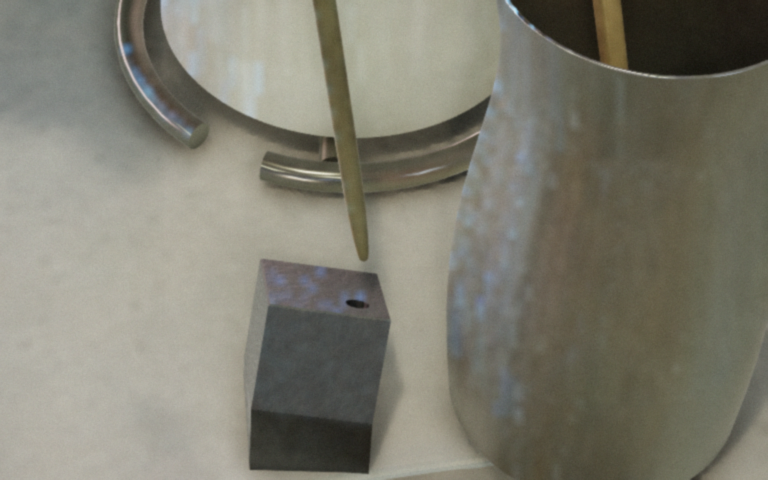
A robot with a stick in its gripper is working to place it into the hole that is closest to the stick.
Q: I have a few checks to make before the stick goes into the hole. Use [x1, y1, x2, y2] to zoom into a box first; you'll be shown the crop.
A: [270, 160, 470, 360]
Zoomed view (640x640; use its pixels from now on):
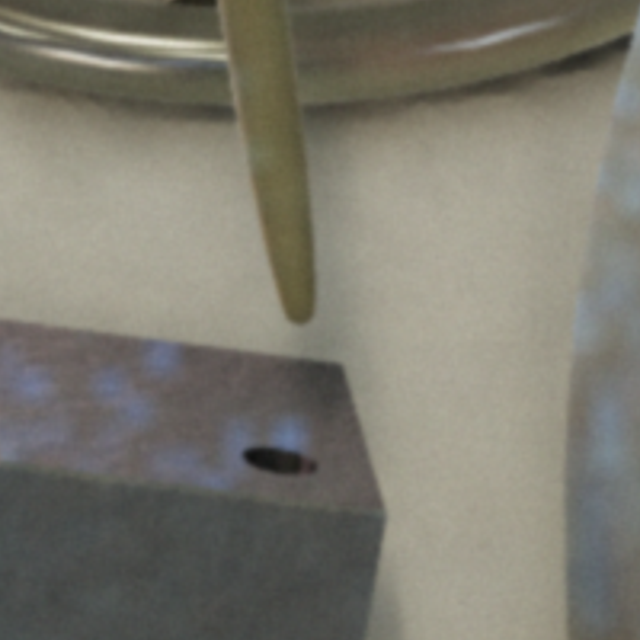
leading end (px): (301, 320)
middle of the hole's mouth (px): (280, 461)
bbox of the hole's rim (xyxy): [242, 447, 317, 474]
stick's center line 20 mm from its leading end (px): (269, 117)
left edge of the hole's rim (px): (241, 454)
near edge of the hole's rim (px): (277, 473)
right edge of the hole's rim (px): (318, 468)
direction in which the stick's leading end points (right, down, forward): [0.12, 0.82, 0.56]
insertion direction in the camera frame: [-0.17, 0.94, 0.29]
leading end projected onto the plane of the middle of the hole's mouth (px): (276, 461)
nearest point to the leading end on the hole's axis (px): (305, 319)
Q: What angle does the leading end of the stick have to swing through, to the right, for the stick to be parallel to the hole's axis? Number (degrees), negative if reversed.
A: -15
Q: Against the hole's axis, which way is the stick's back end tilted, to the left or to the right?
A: left
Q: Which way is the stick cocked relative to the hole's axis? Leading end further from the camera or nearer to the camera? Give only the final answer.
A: further
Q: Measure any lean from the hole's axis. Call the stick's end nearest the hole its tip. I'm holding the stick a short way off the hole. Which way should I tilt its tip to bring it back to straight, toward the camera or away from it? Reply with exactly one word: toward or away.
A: toward
